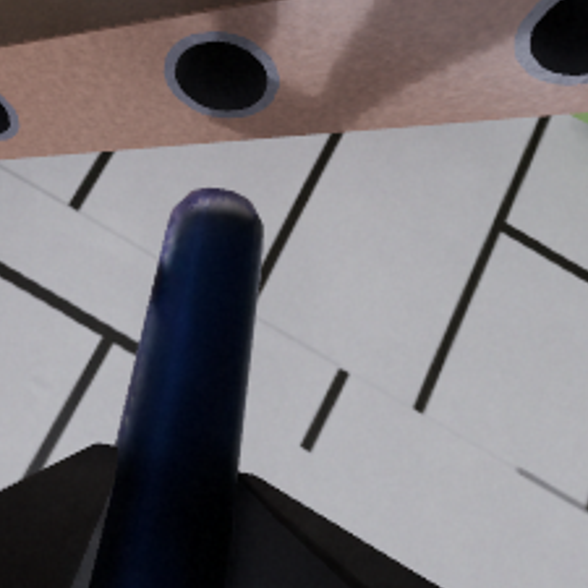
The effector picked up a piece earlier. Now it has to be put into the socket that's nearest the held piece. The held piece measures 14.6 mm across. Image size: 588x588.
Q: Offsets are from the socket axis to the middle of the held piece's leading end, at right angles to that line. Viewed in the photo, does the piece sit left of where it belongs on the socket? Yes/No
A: No
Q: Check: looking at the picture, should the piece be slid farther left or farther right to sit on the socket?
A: Farther left
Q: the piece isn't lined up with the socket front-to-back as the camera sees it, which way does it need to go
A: forward, toward the camera
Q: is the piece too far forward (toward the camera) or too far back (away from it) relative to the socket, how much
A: too far back, 7.4 mm
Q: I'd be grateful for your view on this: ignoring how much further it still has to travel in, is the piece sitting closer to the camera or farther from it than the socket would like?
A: farther
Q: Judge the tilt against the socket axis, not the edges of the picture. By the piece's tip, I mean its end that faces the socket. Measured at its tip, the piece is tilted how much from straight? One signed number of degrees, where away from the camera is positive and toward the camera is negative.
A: -5°
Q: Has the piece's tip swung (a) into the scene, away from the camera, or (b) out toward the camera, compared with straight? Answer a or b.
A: b
